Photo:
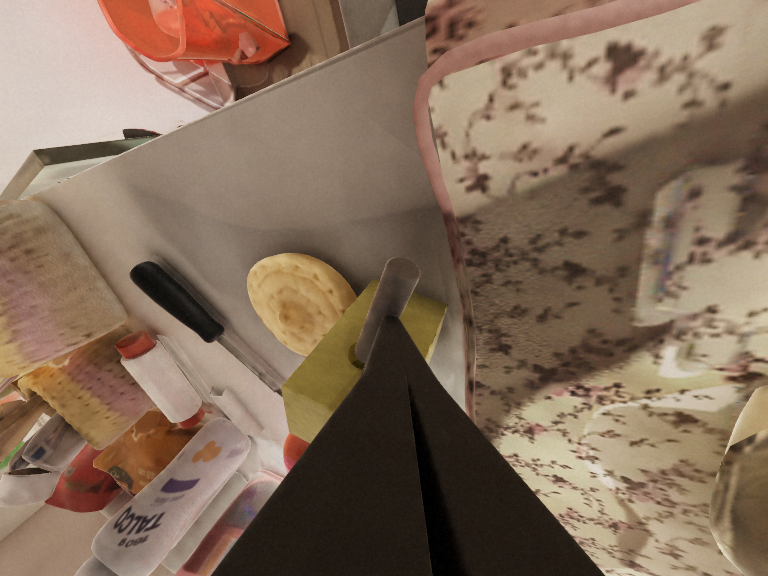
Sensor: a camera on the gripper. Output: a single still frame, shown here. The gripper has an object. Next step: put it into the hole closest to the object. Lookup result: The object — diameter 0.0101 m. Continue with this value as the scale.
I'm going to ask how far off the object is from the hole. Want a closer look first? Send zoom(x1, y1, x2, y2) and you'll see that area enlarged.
zoom(310, 260, 450, 400)
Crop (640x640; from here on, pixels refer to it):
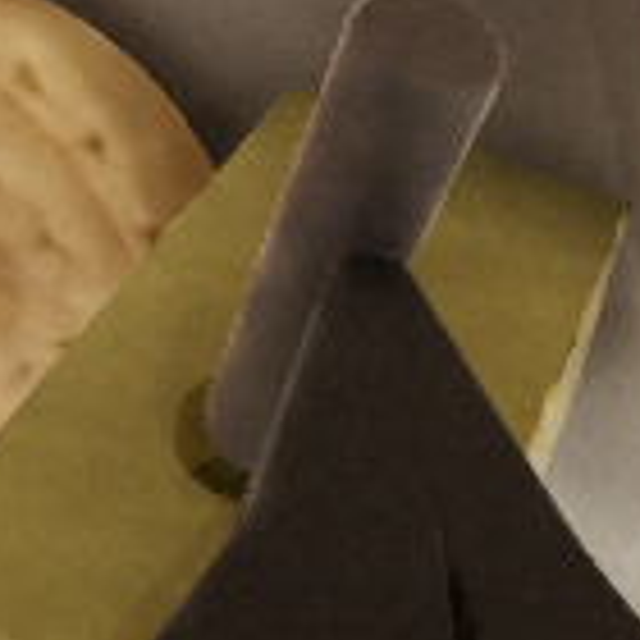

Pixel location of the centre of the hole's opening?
(261, 430)

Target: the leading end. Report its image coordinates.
(260, 430)

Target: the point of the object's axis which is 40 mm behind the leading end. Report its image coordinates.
(407, 89)

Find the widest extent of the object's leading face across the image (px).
123 px

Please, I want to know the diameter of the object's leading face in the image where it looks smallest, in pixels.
103 px

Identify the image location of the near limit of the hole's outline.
(254, 504)

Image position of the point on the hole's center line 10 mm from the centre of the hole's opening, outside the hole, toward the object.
(270, 348)

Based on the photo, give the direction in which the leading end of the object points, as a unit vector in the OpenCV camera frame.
[-0.27, 0.69, 0.67]

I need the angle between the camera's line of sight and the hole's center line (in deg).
40.7°

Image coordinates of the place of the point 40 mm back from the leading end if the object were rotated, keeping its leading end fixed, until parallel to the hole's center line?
(300, 23)

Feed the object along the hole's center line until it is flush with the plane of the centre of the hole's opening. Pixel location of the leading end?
(258, 446)

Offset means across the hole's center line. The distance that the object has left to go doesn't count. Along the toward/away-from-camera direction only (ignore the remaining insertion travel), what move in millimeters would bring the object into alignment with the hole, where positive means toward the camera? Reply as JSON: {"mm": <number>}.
{"mm": -1.7}

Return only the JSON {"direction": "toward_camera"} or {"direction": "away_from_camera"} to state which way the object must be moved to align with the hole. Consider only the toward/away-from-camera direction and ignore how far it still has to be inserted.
{"direction": "away_from_camera"}

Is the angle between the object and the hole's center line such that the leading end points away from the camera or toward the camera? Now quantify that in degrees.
away, 7.3°

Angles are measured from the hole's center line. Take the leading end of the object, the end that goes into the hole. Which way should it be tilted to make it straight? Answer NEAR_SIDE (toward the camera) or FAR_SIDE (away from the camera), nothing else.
NEAR_SIDE
